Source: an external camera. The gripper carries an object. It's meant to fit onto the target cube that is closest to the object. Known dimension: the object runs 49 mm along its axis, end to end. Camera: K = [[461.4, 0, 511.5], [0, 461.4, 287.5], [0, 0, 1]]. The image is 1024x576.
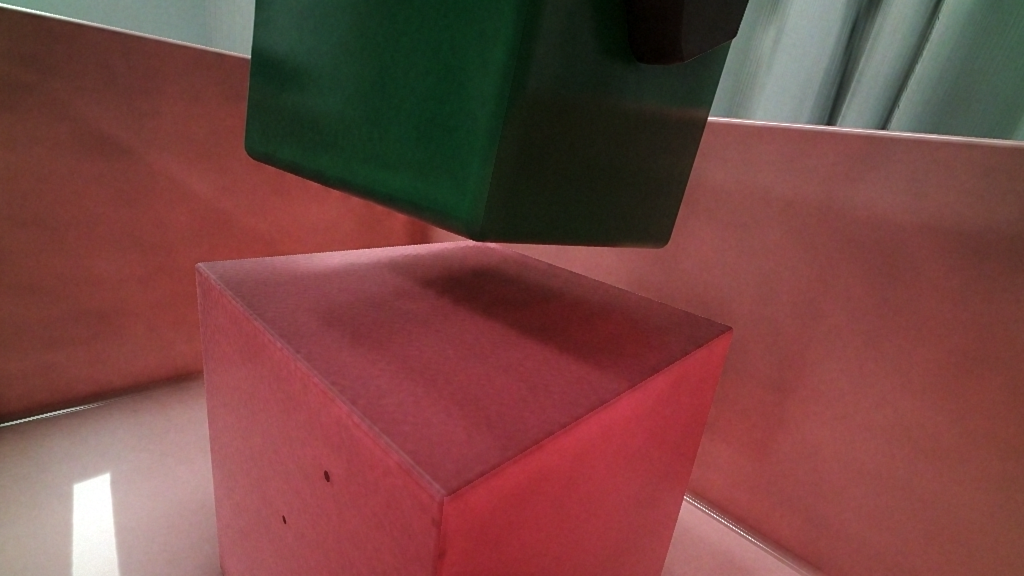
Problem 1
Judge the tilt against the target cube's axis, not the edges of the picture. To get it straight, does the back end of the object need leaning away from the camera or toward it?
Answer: Toward the camera

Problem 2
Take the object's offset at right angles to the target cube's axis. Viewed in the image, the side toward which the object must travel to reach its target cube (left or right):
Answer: Right

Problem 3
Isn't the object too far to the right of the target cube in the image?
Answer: No

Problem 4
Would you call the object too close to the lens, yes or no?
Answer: No

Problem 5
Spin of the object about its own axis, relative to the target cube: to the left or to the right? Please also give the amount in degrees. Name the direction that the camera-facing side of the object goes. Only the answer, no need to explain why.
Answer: 4° right

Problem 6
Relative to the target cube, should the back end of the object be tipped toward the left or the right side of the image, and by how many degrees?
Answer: Toward the left side, 5 degrees

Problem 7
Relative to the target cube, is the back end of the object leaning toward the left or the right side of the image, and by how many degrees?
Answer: Toward the right side, 5 degrees
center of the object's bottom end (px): x=469, y=208
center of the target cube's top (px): x=473, y=294
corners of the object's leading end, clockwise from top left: x=237, y=157, x=467, y=193, x=669, y=252, x=476, y=247
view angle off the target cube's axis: 71°
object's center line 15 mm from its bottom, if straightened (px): x=481, y=107
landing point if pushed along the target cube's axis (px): x=461, y=282
